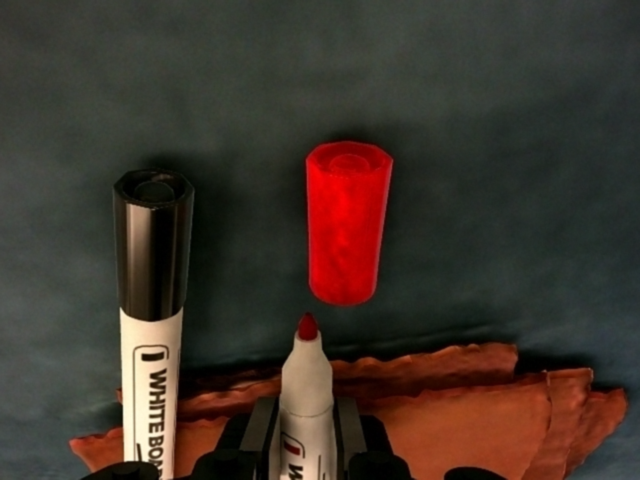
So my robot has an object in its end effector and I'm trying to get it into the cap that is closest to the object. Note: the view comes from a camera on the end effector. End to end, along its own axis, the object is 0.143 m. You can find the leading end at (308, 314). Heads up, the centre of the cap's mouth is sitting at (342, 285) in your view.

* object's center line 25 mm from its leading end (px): (306, 394)
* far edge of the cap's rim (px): (342, 267)
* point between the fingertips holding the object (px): (305, 441)
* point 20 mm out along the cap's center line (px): (339, 349)
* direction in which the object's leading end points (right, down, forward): [0.03, -0.90, -0.44]
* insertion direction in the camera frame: [0.02, -0.84, -0.54]
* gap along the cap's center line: 11 mm
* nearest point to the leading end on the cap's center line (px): (340, 322)
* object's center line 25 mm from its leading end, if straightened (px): (307, 386)
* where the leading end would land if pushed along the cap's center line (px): (308, 277)

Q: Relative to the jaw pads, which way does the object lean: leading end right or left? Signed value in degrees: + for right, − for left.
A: +0.4

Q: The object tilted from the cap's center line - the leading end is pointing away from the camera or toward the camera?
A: away

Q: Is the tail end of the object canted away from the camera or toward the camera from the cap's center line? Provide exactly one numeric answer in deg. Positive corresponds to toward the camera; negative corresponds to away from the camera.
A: +6.8

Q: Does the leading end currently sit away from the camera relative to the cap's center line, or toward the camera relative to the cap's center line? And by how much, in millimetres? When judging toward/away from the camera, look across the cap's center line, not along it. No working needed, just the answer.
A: away, 2 mm

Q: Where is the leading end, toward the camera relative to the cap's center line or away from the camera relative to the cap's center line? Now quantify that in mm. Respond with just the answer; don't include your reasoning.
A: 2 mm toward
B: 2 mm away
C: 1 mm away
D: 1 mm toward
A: B
